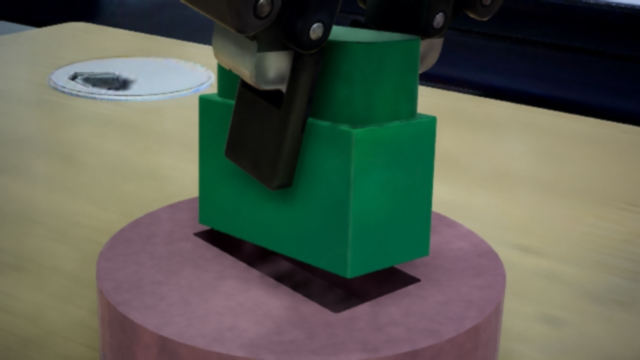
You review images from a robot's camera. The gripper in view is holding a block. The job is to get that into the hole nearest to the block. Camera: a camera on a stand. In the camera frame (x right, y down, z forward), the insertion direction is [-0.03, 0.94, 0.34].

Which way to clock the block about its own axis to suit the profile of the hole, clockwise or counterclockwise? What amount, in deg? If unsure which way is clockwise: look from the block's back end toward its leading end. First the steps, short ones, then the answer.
Across its leading end, its midline runs from [266, 248] to [348, 228]
Matched to the hole, that would run from [265, 248] to [349, 229]
So it's rolled about 2° counterclockwise
Final answer: 2° clockwise
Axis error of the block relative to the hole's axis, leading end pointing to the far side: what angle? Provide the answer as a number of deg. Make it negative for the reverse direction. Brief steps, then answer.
If it were straight, the block would be seen about 67° from end-on
It's seen about 73° from end-on
Its back end leans 73 - 67 = 6° to the far side, so its leading end points to the near side
Final answer: -6
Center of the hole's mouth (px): [302, 256]
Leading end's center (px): [309, 238]
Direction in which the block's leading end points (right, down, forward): [-0.03, 0.97, 0.24]
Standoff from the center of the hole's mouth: 5.8 mm
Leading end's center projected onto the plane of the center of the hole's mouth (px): [308, 257]
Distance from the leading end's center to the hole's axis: 1.9 mm
